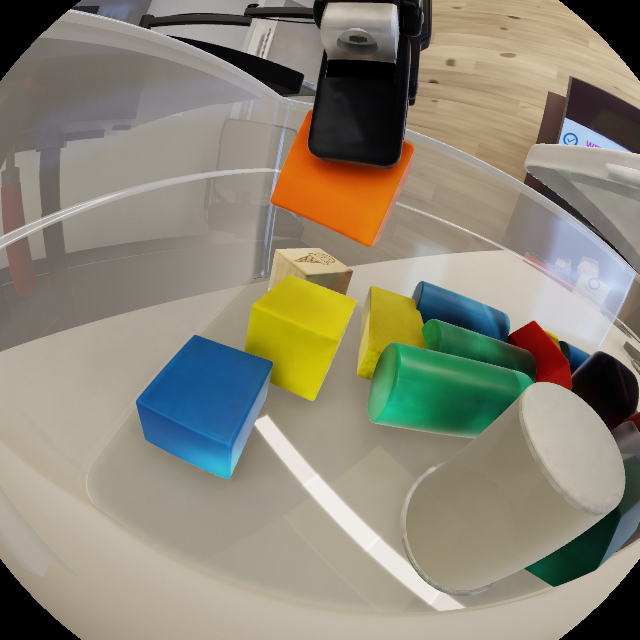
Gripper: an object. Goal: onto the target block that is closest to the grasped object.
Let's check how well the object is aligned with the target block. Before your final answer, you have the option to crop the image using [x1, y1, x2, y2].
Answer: [170, 150, 460, 440]
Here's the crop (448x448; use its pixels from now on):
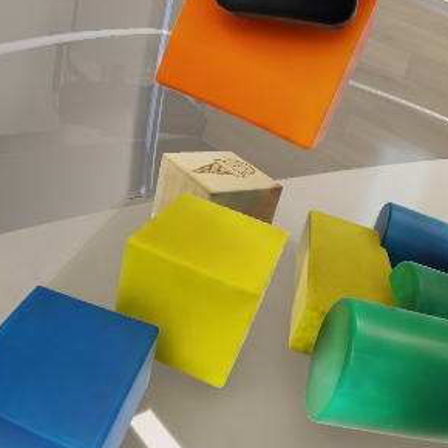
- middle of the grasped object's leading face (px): (246, 114)
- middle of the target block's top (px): (216, 232)
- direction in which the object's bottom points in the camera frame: [-0.40, 0.83, 0.40]
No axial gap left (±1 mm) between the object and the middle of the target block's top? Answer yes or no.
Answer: no
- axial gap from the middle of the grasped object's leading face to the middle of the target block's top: 28 mm
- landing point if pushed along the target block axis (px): (216, 232)
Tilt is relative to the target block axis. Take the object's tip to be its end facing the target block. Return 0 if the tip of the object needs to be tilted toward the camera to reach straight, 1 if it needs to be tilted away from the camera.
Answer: 1
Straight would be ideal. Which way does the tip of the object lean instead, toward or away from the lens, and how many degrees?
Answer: Toward the lens, 7.5°
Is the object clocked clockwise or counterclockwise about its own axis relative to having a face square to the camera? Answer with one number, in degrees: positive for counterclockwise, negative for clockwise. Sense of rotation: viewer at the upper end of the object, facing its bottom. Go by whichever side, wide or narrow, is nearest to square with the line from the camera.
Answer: -12.7
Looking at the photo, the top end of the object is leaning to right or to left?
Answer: right
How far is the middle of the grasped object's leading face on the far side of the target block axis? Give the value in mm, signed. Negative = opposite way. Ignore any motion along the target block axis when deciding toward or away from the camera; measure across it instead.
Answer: 0
